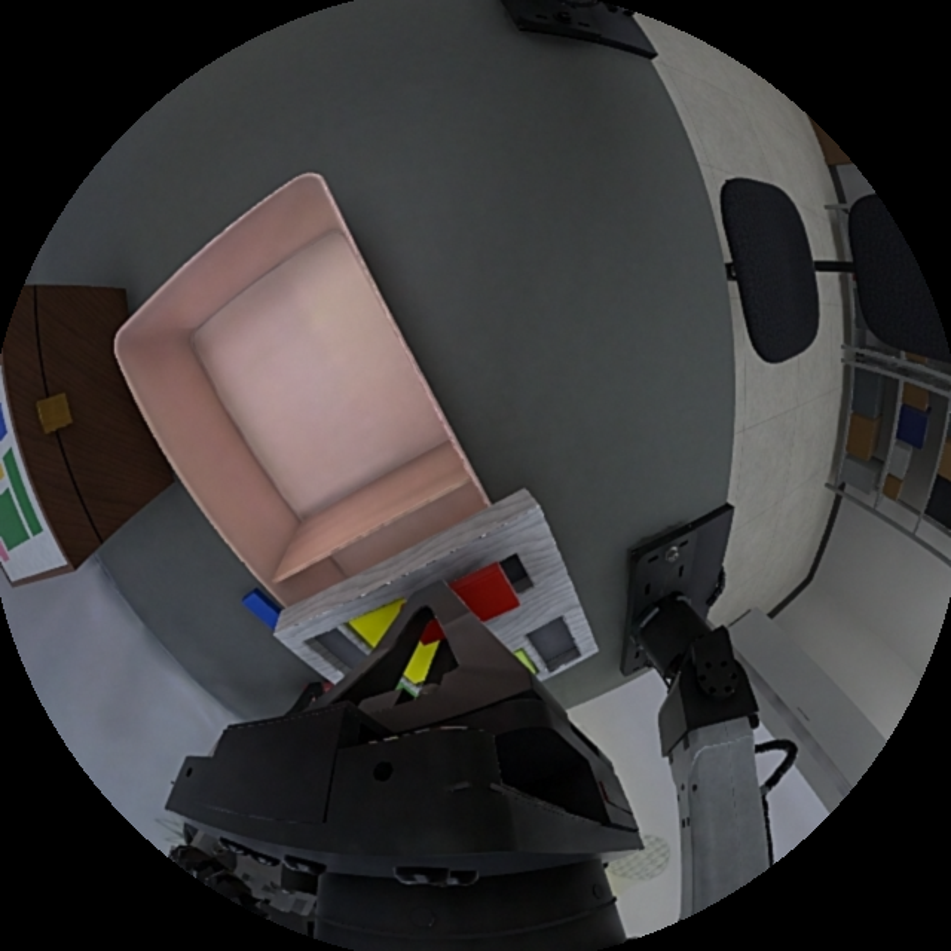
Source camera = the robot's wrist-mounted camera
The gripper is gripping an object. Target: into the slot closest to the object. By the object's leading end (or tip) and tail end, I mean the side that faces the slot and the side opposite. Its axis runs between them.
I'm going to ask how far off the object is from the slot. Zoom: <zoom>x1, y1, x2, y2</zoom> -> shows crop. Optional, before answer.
<zoom>250, 400, 570, 720</zoom>
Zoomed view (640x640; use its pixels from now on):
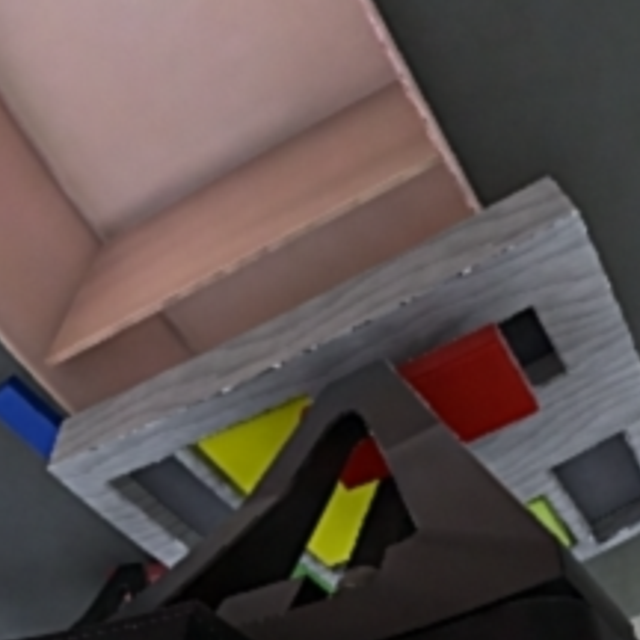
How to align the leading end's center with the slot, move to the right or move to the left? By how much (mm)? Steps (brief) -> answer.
Leading end at (416, 401), slot at (454, 390)
Gap along the axis ≈ 5.2 mm
Pushed straight in, it lands at (412, 384)
Its miss has a component of 38.6 px to the left
Scale that way ≈ 4.84 px/mm
Offset = 38.6 / 4.84 = 8.0 mm
Final answer: right, 8.0 mm
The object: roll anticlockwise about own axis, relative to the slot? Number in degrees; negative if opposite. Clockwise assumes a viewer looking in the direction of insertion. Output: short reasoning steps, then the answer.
Across its leading end, its midline runs from (325, 439) to (515, 356)
Matched to the slot, that would run from (324, 439) to (515, 357)
So it's rolled about 1° anticlockwise
Final answer: 1
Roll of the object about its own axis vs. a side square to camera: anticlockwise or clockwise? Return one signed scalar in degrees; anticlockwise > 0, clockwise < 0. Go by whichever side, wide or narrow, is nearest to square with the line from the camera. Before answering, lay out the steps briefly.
Across its leading end, its midline runs from (325, 439) to (515, 356)
Square to the camera, that would run from (308, 402) to (524, 395)
So it's rolled about 27° anticlockwise
Final answer: 27
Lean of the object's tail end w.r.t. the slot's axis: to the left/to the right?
left
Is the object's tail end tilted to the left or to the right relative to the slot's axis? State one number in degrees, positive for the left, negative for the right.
6
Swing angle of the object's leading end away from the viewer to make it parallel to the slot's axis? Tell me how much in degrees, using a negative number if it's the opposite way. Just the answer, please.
-9
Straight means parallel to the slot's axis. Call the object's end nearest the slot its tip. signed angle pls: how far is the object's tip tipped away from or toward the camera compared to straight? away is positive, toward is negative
+9°
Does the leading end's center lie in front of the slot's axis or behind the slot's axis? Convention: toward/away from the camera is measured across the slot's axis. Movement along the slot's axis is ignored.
in front
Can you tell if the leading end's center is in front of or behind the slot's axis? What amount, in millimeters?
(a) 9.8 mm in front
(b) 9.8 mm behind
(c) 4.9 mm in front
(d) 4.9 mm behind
c
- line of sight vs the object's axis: 36°
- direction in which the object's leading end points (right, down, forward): [-0.07, -0.26, 0.96]
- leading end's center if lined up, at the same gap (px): (459, 407)
